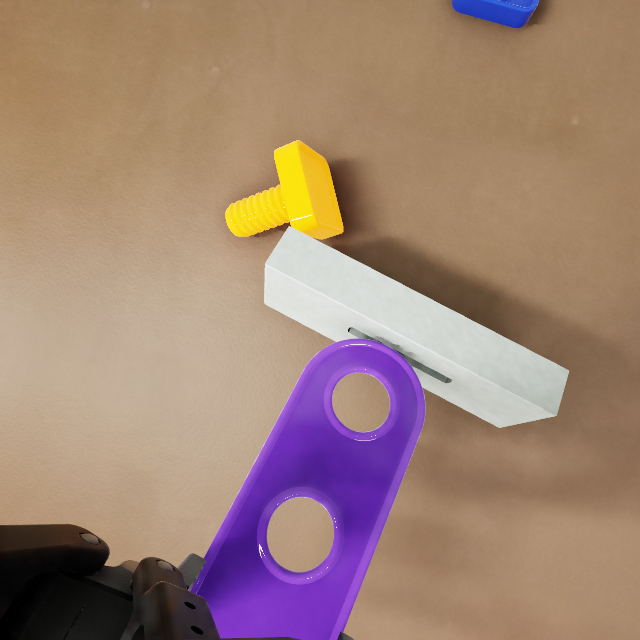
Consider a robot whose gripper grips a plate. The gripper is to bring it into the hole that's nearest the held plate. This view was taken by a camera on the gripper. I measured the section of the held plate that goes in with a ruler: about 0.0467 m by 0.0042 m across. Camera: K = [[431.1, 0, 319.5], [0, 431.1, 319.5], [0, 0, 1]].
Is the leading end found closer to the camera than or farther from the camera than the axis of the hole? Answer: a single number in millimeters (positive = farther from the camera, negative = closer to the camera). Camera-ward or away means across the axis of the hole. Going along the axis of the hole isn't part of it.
-10
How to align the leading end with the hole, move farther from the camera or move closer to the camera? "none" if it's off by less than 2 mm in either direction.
farther
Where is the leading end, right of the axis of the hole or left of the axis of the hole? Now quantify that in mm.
left, 6 mm
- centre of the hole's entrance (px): (398, 355)
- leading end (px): (387, 346)
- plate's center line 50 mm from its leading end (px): (335, 458)
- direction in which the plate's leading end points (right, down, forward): [0.45, -0.81, 0.37]
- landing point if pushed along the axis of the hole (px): (389, 341)
